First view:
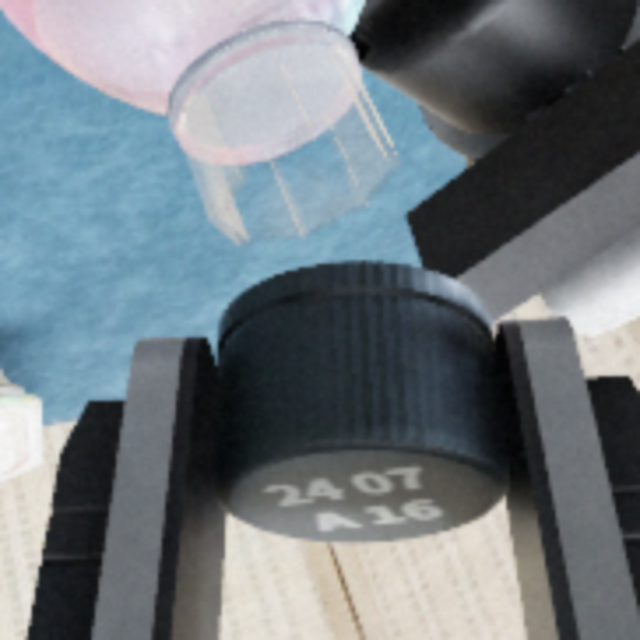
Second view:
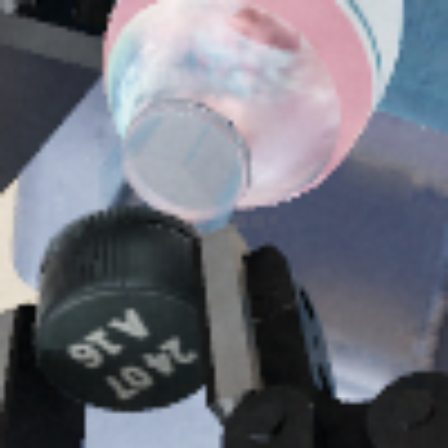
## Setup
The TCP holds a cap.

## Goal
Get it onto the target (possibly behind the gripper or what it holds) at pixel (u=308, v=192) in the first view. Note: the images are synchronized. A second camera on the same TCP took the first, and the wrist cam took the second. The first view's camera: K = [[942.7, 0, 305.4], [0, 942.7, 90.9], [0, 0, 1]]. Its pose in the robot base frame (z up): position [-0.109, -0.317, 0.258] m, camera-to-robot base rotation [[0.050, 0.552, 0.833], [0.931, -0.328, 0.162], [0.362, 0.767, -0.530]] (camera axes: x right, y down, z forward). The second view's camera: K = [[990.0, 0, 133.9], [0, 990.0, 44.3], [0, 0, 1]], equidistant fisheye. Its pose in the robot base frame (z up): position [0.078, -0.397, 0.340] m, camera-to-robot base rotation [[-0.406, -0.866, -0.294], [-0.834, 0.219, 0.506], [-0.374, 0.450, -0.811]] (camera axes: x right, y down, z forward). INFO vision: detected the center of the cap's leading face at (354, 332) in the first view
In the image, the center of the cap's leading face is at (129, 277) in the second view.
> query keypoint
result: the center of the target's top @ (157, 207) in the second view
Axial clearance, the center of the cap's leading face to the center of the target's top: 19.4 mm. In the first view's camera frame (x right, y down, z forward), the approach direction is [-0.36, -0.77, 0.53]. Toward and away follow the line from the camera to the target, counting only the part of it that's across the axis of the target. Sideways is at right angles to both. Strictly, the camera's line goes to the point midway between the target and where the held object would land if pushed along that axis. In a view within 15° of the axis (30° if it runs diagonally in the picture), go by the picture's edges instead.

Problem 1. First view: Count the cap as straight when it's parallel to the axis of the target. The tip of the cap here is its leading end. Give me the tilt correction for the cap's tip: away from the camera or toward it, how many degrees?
Toward the camera, 12°
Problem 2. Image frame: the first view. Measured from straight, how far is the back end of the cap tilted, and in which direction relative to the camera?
12°, toward the camera
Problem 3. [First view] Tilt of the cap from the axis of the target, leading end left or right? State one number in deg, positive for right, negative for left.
19
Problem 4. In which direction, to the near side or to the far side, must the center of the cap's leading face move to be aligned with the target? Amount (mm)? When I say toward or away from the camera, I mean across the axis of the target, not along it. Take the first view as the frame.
Far side, 1.7 mm
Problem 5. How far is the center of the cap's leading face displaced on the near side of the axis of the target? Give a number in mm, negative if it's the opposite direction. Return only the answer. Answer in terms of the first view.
1.7
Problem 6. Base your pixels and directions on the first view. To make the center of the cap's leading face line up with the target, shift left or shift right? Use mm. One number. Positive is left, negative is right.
-1.7
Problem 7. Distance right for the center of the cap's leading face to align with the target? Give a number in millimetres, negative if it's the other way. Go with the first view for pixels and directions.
1.7
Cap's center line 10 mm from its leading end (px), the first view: (357, 417)
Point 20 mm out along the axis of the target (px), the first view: (371, 335)
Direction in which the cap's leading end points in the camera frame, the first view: [0.00, -0.74, 0.67]
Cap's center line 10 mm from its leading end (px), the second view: (129, 317)
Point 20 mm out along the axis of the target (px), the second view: (115, 274)
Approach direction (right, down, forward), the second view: [0.37, -0.45, 0.81]
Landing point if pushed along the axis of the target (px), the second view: (169, 211)
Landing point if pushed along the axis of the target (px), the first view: (293, 192)
